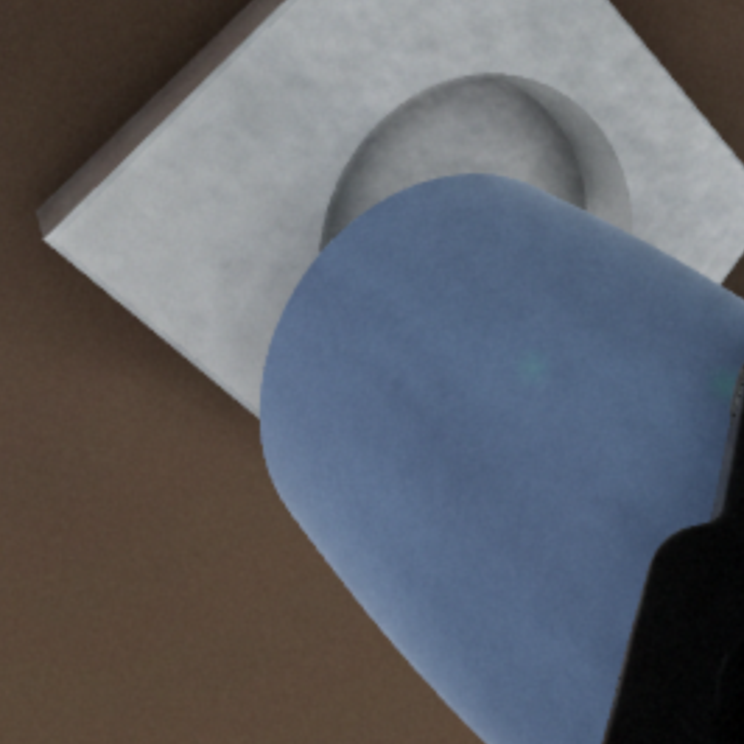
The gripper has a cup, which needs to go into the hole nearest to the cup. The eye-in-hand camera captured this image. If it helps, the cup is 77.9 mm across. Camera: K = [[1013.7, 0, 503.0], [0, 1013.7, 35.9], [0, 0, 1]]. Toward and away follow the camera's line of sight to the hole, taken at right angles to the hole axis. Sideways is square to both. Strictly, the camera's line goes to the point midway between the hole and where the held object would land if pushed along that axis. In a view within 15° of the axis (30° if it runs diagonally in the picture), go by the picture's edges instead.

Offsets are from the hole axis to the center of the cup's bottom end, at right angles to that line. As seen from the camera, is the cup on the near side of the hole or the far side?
near
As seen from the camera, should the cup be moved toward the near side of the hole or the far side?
far
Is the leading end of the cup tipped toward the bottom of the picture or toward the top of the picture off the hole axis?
up
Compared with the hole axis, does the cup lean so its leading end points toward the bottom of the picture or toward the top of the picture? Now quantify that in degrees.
2.1 deg up
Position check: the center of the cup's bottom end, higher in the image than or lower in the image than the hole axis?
lower
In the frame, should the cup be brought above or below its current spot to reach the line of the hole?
Above
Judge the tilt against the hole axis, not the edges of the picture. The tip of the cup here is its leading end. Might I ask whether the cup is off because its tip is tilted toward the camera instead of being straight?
Yes
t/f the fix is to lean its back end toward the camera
true
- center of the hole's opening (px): (488, 247)
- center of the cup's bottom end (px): (452, 367)
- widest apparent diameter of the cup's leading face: 414 px
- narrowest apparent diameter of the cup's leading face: 325 px
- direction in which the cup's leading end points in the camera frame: [-0.51, -0.09, 0.86]
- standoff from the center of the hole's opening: 30.2 mm
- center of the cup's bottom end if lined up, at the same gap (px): (552, 276)
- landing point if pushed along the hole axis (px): (396, 326)
